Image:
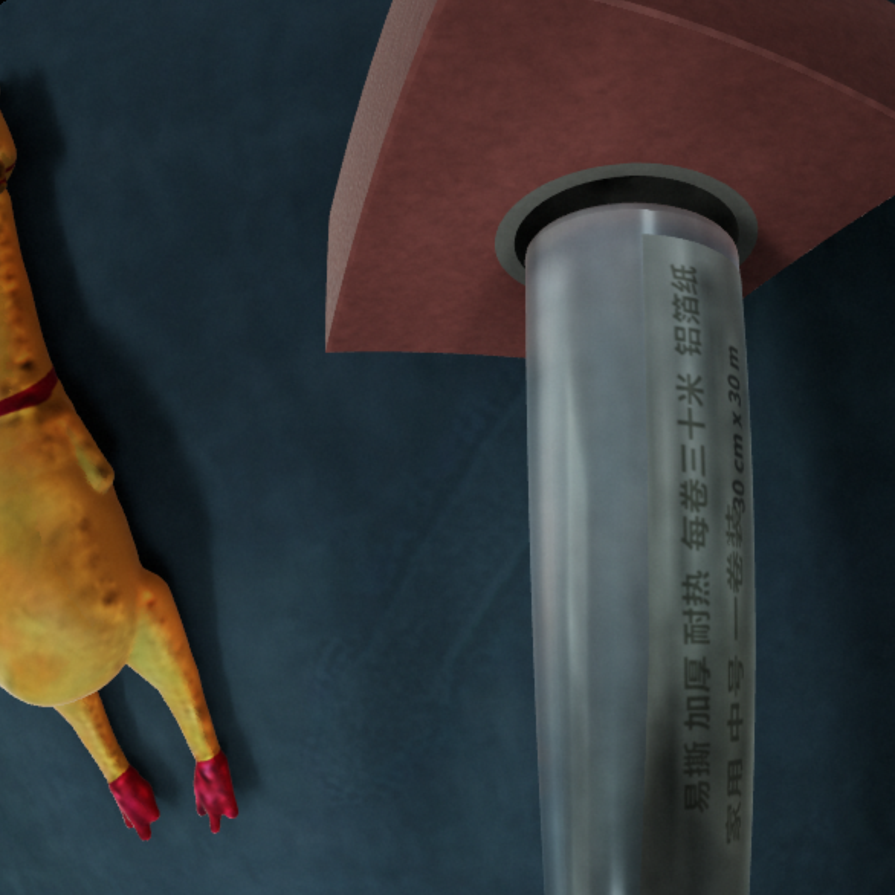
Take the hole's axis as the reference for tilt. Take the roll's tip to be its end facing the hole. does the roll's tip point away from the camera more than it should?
no

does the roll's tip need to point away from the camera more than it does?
yes

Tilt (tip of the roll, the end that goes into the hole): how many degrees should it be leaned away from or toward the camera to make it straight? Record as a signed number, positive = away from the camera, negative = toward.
5.7°

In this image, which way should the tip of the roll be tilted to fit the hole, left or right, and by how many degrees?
Left, 3.8 degrees

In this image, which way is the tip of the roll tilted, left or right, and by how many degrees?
Right, 3.8 degrees

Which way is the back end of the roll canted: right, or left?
It's canted left.

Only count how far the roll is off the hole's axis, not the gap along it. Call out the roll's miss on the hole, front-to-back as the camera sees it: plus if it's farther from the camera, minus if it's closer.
-2.6 mm

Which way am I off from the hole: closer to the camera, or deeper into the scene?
Closer to the camera.
